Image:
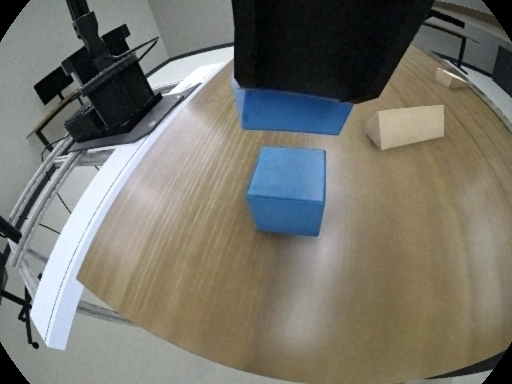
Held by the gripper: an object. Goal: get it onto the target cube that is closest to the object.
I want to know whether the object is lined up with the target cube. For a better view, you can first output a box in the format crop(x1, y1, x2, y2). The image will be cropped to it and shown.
crop(150, 70, 380, 300)
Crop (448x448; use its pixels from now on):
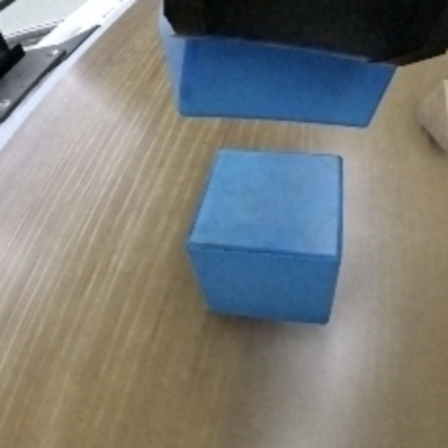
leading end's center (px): (254, 67)
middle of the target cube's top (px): (270, 194)
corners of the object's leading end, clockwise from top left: (158, 24), (303, 38), (369, 130), (175, 120)
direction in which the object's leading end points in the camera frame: [-0.15, 0.59, 0.79]
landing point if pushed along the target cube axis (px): (269, 200)

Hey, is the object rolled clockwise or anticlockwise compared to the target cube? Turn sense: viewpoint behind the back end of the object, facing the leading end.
anticlockwise

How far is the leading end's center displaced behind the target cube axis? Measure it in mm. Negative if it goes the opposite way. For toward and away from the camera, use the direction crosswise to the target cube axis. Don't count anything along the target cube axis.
-1.5

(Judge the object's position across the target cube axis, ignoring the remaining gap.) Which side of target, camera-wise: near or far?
Near.

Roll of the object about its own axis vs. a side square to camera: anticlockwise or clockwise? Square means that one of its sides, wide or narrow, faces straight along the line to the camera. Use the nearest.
anticlockwise
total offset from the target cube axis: 1.6 mm
